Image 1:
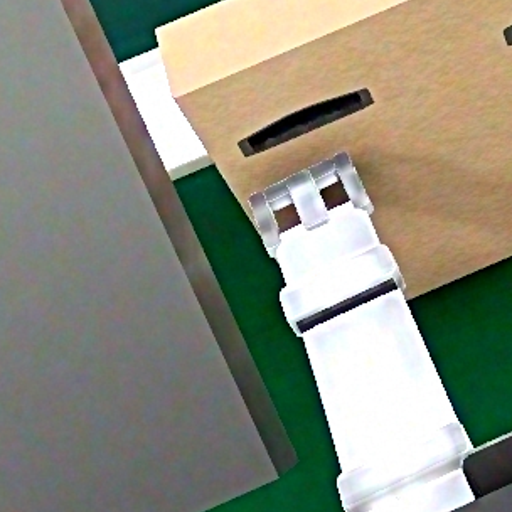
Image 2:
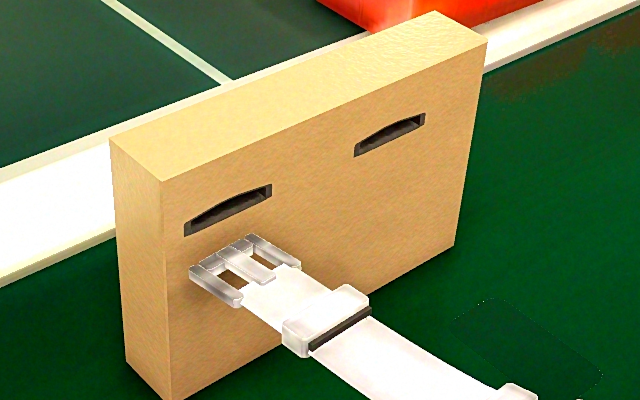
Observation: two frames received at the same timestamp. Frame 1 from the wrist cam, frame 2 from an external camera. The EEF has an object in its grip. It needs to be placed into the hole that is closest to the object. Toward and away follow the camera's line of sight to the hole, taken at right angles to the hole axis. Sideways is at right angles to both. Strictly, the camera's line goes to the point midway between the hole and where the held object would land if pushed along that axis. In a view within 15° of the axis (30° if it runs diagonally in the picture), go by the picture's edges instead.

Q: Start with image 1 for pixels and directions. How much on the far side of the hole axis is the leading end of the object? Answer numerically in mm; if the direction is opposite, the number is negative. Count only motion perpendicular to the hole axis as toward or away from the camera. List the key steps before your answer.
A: Image 1: leading end at (298, 174), hole at (304, 120)
Image 2: leading end at (219, 251), hole at (229, 207)
Let g be the gap along the axis, d the offset away from image 1's camera, and s the offset to the right in image 1
s ≈ -4.2 mm
In image 1 it looks 9.2 mm out along the axis: 0.64 g + 0.77 d + 0.01 s = 9.2
In image 2 it looks 9.5 mm across the axis (down is positive): 0.73 d - 0.69 s = 9.5
Solving: g = 3.6 mm, d = 9.0 mm
=> +9.0

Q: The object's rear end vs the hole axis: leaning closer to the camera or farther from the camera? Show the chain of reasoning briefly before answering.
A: If it were straight, the object would be seen about 42° from end-on
It's seen about 36° from end-on
Its rear end leans 42 - 36 = 6° closer to the camera, so its leading end points farther from the camera
=> Closer
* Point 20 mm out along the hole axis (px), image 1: (328, 190)
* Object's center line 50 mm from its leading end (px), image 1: (355, 345)
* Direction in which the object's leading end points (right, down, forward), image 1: [-0.33, -0.64, 0.69]
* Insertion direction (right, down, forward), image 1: [-0.33, -0.72, 0.61]
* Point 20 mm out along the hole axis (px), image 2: (283, 251)
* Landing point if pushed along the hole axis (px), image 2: (210, 244)
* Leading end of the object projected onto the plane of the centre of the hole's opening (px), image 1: (294, 162)
